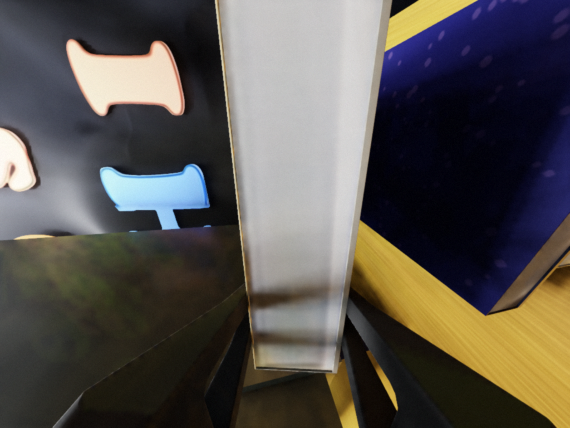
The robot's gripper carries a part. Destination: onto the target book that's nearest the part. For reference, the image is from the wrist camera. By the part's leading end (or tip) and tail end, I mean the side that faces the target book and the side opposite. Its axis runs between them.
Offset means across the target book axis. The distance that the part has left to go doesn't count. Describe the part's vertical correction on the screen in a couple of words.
Move it up
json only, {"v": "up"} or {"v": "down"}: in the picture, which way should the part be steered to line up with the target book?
{"v": "up"}
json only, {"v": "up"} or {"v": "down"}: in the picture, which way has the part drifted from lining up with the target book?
{"v": "down"}
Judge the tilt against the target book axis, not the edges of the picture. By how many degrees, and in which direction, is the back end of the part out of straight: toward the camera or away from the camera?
15°, away from the camera
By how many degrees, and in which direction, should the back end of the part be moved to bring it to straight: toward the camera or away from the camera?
15°, toward the camera
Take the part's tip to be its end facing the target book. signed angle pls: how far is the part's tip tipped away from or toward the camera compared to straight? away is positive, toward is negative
-15°
